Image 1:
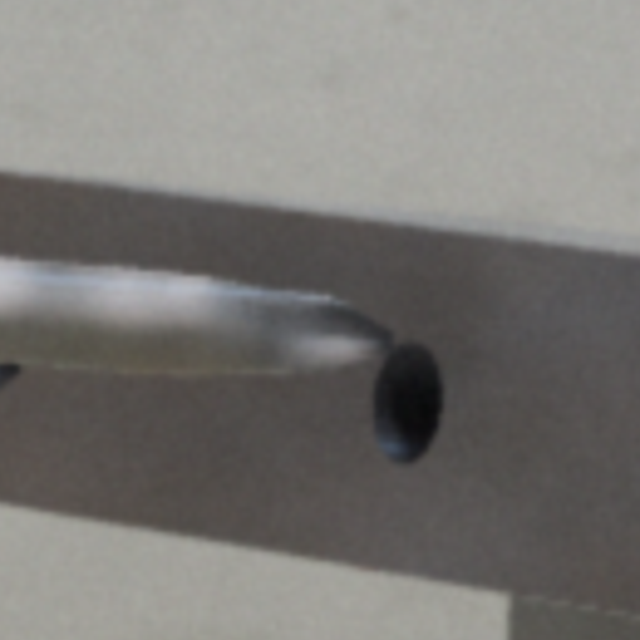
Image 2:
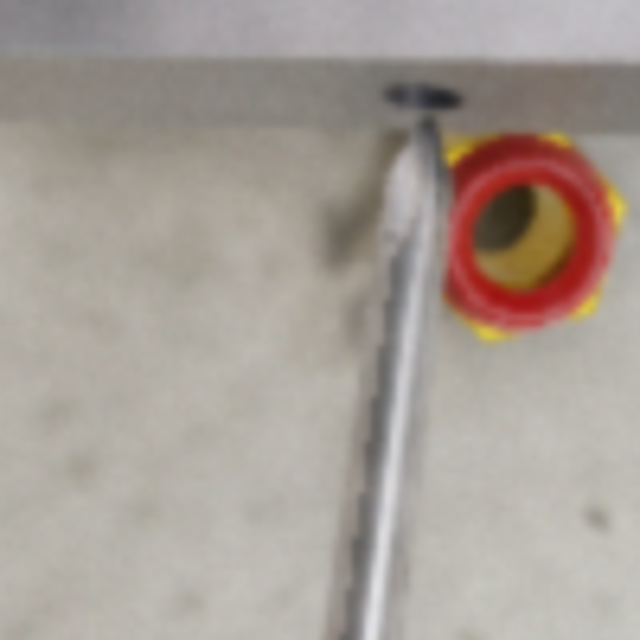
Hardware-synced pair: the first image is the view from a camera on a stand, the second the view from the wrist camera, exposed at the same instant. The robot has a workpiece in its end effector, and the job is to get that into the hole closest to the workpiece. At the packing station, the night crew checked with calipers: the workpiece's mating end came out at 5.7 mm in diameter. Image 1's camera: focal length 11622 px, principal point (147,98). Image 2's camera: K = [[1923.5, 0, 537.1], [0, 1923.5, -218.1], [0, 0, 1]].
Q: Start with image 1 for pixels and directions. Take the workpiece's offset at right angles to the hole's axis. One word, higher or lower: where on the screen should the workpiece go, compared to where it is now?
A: lower
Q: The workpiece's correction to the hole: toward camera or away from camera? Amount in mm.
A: Away from camera, 1.9 mm.
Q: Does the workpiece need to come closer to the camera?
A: No.
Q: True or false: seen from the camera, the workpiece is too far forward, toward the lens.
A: True
